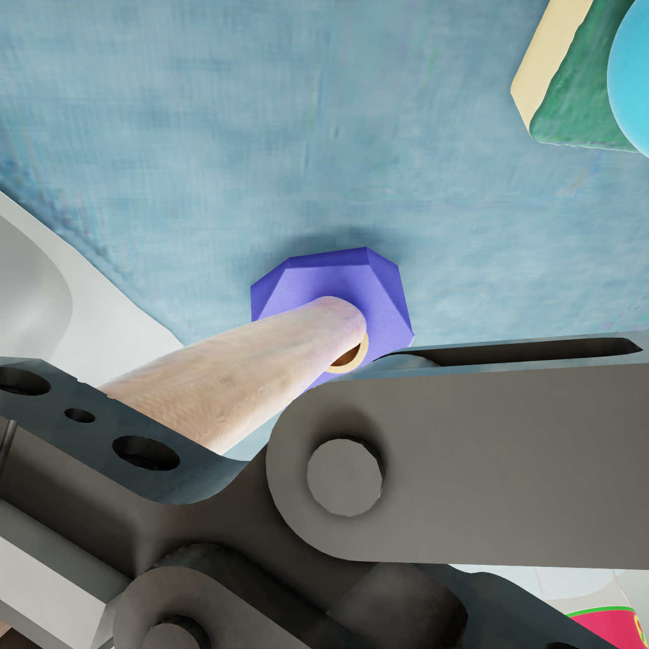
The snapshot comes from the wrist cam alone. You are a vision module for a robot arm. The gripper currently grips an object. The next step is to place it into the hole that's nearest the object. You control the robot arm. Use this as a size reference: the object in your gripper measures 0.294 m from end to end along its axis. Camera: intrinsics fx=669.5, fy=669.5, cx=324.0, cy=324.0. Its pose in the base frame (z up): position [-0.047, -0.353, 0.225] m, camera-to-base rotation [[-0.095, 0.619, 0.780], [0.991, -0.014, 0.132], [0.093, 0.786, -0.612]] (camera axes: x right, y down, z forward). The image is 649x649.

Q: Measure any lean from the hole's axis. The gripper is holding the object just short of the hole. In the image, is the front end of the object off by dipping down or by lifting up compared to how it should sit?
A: up

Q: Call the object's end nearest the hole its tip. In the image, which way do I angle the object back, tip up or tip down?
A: Tip down

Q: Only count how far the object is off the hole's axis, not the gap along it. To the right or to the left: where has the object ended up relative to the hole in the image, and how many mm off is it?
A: To the right, 4 mm

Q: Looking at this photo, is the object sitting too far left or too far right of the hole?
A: It's sitting too far right.

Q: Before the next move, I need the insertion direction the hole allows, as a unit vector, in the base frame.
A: [0.83, 0.23, -0.51]

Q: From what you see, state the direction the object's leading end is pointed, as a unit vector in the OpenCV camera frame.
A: [0.21, -0.11, 0.97]

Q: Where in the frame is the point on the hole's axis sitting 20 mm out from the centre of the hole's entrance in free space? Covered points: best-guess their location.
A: [324, 334]

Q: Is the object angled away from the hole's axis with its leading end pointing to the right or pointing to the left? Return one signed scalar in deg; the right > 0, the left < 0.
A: 6

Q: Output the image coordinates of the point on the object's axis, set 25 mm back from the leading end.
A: [324, 329]

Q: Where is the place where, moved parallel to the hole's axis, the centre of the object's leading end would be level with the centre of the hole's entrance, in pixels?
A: [337, 322]

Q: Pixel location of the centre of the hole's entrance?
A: [328, 338]

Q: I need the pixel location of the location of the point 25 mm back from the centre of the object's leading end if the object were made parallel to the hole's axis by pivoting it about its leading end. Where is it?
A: [331, 315]

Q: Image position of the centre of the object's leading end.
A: [336, 322]

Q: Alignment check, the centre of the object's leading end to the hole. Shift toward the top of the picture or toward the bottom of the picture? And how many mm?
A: 7 mm down

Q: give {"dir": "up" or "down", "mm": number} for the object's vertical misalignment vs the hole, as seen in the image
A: {"dir": "up", "mm": 7}

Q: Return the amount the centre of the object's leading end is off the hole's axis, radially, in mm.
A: 8
